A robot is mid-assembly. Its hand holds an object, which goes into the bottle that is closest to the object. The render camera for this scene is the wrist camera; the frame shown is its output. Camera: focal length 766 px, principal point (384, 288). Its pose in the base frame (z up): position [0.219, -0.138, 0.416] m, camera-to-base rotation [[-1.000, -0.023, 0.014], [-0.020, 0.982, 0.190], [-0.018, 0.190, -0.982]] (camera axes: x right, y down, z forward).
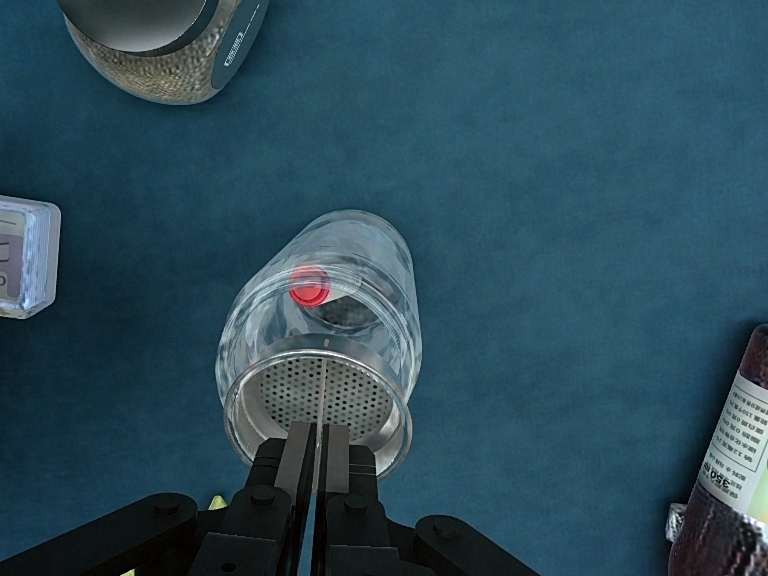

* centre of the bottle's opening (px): (313, 375)
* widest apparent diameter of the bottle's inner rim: 179 px
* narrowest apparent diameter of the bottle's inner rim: 169 px
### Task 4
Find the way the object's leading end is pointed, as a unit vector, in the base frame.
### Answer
[-0.05, -0.35, -0.94]
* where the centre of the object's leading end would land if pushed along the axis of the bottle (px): (328, 380)
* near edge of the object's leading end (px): (345, 335)
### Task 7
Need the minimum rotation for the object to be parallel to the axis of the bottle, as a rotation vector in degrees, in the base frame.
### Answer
[20, -3, 0]
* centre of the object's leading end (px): (324, 395)
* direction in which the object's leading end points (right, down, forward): [0.07, -0.52, 0.85]
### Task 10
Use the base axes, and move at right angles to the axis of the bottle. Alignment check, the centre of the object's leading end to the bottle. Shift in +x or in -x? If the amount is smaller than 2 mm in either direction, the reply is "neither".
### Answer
+x
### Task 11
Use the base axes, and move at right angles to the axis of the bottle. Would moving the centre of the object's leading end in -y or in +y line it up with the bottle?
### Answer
-y
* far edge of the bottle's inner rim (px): (287, 455)
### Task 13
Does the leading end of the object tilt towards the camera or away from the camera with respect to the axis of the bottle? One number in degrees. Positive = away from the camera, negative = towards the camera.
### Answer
-20
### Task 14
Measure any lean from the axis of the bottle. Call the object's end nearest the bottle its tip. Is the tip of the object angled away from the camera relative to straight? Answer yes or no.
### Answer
no
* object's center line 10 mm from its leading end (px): (319, 419)
